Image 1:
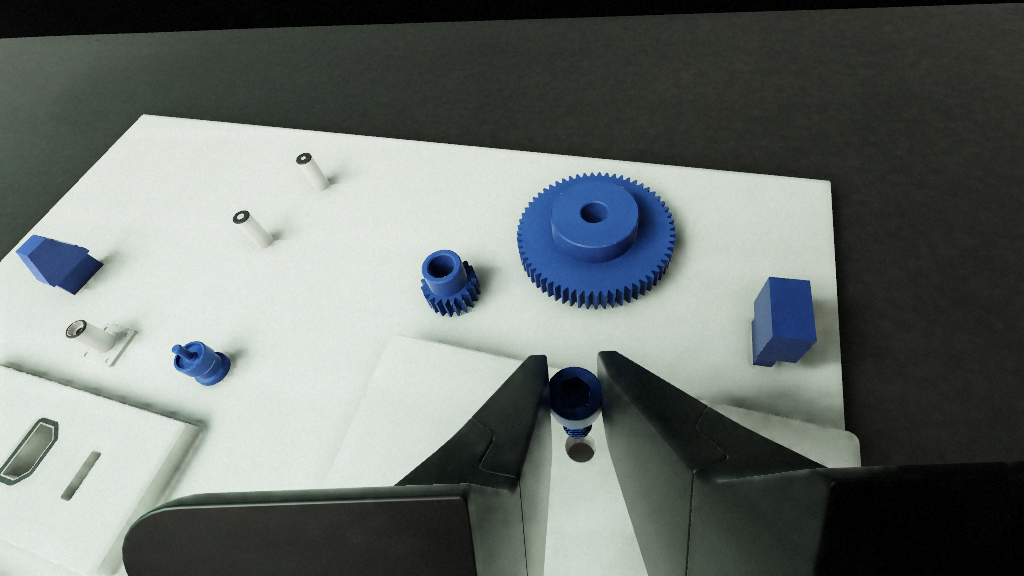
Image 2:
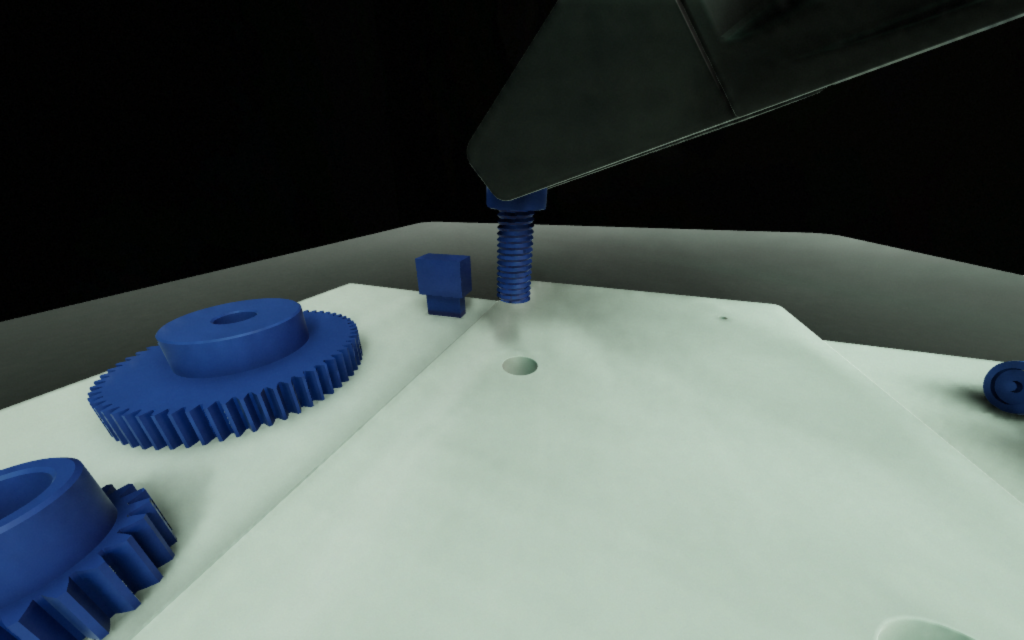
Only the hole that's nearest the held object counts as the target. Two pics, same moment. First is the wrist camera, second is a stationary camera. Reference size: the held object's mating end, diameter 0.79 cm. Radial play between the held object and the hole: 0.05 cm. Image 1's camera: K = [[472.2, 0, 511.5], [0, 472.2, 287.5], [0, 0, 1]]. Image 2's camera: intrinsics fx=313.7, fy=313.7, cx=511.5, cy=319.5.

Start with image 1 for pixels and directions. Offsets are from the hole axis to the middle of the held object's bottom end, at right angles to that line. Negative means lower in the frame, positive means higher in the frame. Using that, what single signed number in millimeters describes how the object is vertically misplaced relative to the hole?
+2 mm
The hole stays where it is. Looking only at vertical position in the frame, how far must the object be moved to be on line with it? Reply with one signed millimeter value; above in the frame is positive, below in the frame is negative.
-2 mm
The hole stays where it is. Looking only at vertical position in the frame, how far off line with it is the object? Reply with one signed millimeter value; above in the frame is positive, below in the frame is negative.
+2 mm
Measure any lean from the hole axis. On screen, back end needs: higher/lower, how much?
Higher, 2°
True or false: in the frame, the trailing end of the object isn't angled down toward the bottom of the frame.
False
